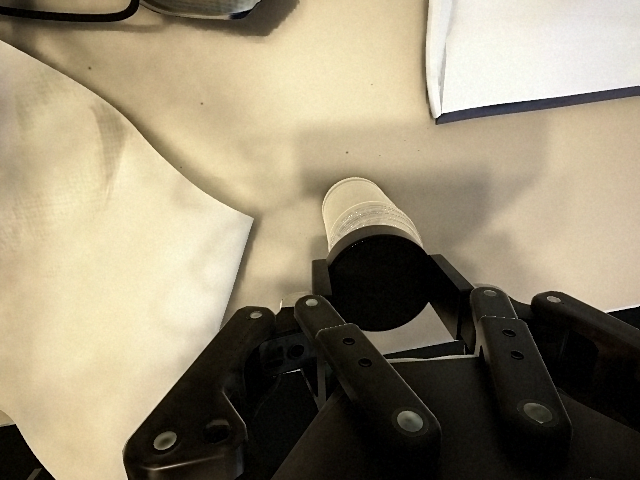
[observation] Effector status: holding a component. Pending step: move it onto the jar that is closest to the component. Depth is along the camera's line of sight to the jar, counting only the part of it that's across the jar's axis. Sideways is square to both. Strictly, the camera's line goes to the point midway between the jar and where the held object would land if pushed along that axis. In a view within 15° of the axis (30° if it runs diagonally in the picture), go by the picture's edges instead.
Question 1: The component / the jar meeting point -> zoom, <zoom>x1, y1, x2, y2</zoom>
<zoom>250, 160, 450, 360</zoom>
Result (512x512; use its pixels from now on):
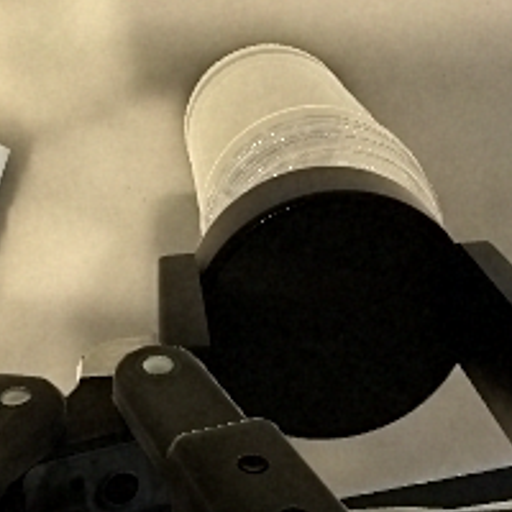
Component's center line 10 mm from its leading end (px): (330, 316)
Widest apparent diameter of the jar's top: 226 px
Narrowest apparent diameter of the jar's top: 203 px
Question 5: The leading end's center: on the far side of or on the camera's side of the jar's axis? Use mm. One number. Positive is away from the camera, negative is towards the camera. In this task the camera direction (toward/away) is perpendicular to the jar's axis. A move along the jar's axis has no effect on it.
2
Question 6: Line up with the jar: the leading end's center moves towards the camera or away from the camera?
Towards
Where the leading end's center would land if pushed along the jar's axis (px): (315, 280)
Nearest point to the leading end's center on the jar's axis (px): (339, 268)
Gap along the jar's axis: 4 mm
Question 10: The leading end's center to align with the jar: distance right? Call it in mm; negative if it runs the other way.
5
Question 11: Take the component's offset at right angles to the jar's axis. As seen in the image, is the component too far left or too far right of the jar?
Too far left
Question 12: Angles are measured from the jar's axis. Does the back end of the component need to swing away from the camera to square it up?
No
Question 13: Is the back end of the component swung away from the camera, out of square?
Yes
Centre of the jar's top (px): (334, 259)
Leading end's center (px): (319, 289)
